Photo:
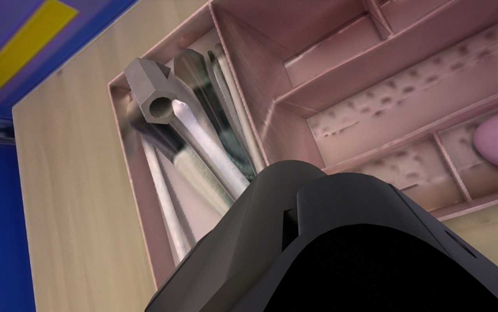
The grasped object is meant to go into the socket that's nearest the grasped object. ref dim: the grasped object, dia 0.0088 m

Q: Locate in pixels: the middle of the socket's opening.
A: (161, 108)
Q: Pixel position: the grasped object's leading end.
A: (174, 102)
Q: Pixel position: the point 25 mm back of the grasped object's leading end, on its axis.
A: (195, 128)
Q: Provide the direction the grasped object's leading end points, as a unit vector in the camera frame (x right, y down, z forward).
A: [-0.57, -0.64, 0.52]
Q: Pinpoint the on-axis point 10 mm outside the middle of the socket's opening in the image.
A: (166, 116)
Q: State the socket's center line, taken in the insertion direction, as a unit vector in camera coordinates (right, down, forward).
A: [-0.47, -0.60, 0.65]
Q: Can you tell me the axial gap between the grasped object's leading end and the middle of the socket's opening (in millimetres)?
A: 3.2
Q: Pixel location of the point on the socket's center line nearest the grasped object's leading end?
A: (163, 110)
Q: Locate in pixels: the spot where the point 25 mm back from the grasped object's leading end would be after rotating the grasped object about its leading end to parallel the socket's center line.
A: (189, 125)
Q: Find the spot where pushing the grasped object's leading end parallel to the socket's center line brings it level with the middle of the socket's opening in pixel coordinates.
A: (173, 99)
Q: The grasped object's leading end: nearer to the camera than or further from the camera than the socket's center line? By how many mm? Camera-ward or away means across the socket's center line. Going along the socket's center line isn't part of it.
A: 1.1 mm nearer
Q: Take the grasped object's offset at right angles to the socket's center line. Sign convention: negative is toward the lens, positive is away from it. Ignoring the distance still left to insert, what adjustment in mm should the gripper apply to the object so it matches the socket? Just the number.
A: 1.1
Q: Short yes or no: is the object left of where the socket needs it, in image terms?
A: No
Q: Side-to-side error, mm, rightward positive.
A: 8.2 mm
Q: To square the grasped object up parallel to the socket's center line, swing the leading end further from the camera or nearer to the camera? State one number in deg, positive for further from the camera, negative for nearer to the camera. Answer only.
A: 8.9
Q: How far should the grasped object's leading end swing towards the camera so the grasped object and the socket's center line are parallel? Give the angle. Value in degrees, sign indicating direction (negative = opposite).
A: -8.9
